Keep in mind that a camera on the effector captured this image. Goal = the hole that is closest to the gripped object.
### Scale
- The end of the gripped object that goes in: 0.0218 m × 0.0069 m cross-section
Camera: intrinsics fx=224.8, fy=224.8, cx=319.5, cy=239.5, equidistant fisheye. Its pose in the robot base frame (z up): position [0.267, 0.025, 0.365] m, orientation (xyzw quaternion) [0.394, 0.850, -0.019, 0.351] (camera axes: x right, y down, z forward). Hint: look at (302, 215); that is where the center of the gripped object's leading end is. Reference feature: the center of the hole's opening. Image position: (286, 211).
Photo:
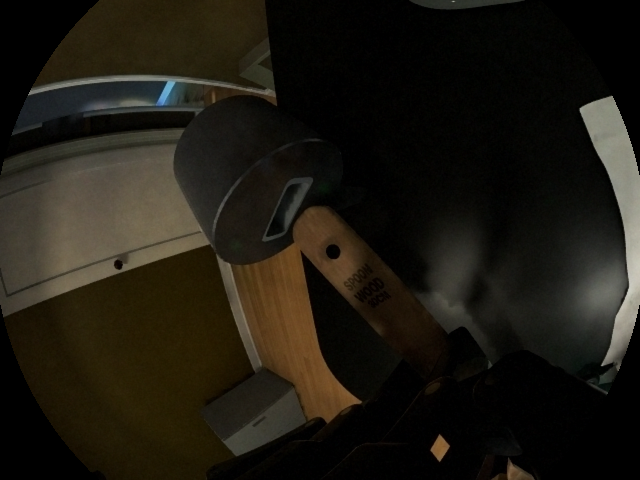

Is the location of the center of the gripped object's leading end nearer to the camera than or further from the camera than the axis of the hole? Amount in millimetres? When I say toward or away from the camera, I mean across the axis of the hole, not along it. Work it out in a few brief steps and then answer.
Leading end at (302, 215), hole at (286, 211)
Gap along the axis ≈ 0.7 mm
Pushed straight in, it lands at (301, 214)
Its miss has a component of 12.8 px further from the camera
Scale that way ≈ 1.12 px/mm
Offset = 12.8 / 1.12 = 11.4 mm
Answer: 11.4 mm further
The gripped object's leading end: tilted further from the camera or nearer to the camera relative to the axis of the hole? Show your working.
If it were straight, the gripped object would be seen about 64° from end-on
It's seen about 70° from end-on
Its tail end leans 70 - 64 = 6° further from the camera, so its leading end points nearer to the camera
Answer: Nearer
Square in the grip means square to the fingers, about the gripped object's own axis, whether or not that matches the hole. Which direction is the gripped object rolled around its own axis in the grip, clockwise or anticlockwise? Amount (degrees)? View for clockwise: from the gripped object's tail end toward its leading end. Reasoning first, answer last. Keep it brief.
Across its leading end, its midline runs from (293, 226) to (312, 203)
Square in the fingers, that would run from (295, 225) to (310, 203)
So it's rolled about 14° clockwise
Answer: 14° clockwise
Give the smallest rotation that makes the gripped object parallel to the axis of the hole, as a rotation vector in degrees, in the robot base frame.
[4, 0, 4]
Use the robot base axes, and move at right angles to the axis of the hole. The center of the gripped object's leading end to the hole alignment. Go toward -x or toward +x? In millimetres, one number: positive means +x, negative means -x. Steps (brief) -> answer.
Move to the right ≈ -3.7 mm, along [-0.79, 0.00, -0.61]
Move further from the camera ≈ -11.5 mm, along [0.61, 0.00, -0.79]
x: -3.7 × -0.79 + -11.5 × 0.61 = -4.1 mm
Answer: -4.1
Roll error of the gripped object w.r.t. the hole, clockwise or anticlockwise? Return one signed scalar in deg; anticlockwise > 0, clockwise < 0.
-16
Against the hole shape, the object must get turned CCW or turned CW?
CCW
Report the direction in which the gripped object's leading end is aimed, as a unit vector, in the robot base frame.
[-0.07, -0.99, 0.07]
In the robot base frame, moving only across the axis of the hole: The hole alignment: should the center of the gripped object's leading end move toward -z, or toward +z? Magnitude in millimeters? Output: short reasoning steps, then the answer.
Move to the right ≈ -3.7 mm, along [-0.79, 0.00, -0.61]
Move further from the camera ≈ -11.5 mm, along [0.61, 0.00, -0.79]
z: -3.7 × -0.61 + -11.5 × -0.79 = 11.3 mm
Answer: 11.3 mm +z
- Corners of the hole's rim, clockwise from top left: (288, 184), (310, 182), (284, 232), (264, 238)
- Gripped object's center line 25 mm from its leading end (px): (342, 257)
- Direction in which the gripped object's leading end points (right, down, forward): [-0.66, -0.72, 0.21]
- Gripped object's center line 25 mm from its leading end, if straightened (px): (342, 256)
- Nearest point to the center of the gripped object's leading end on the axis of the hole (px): (287, 212)
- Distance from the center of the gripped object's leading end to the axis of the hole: 12.0 mm
